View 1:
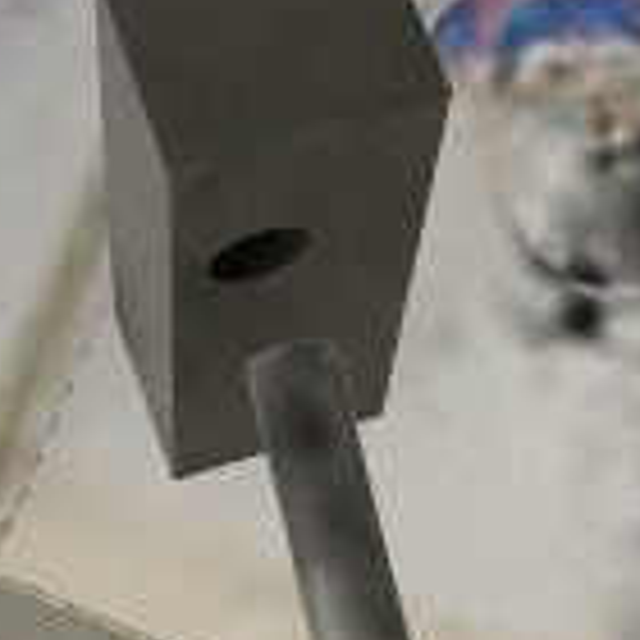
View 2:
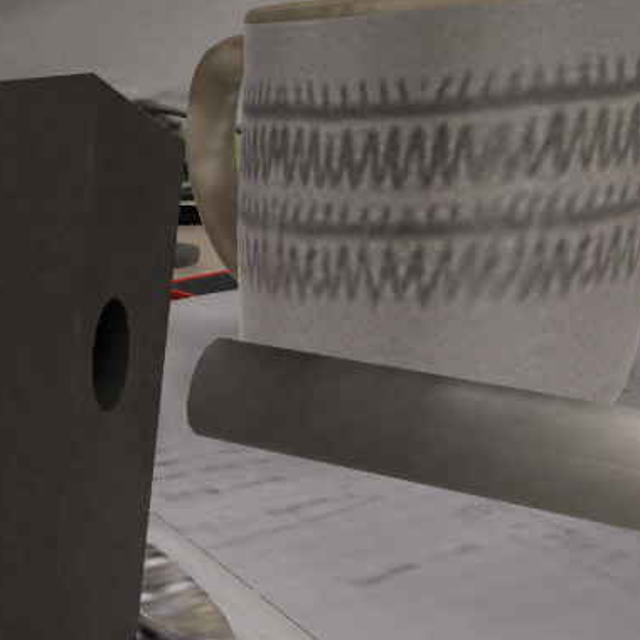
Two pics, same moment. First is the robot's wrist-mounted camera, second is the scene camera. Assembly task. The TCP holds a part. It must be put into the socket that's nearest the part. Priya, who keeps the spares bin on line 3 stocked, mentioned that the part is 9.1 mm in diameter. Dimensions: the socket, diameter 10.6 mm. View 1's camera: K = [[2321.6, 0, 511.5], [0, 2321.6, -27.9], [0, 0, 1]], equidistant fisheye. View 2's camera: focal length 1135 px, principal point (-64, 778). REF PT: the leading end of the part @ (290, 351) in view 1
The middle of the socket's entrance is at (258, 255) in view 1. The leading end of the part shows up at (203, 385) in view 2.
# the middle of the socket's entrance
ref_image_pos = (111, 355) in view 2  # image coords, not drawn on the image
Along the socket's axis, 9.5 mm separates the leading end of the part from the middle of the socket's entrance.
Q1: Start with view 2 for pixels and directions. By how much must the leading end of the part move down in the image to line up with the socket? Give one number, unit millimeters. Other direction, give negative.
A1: -2.5

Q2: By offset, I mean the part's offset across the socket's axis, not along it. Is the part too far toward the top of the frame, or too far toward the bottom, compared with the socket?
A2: Too far toward the bottom

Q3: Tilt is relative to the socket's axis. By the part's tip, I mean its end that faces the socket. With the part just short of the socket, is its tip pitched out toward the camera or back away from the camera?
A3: Back away from the camera

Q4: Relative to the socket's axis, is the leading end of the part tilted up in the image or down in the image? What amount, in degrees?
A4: Up, 8°

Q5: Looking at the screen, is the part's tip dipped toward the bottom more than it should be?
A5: No
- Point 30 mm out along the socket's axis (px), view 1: (366, 535)
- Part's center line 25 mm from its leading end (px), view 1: (351, 602)
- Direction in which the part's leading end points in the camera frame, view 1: [-0.25, -0.90, 0.35]
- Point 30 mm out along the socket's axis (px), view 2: (440, 364)
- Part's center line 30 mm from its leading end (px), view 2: (539, 450)
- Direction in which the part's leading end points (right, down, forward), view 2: [-0.82, -0.34, 0.46]
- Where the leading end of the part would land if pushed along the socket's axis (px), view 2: (109, 382)
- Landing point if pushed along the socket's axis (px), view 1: (257, 265)
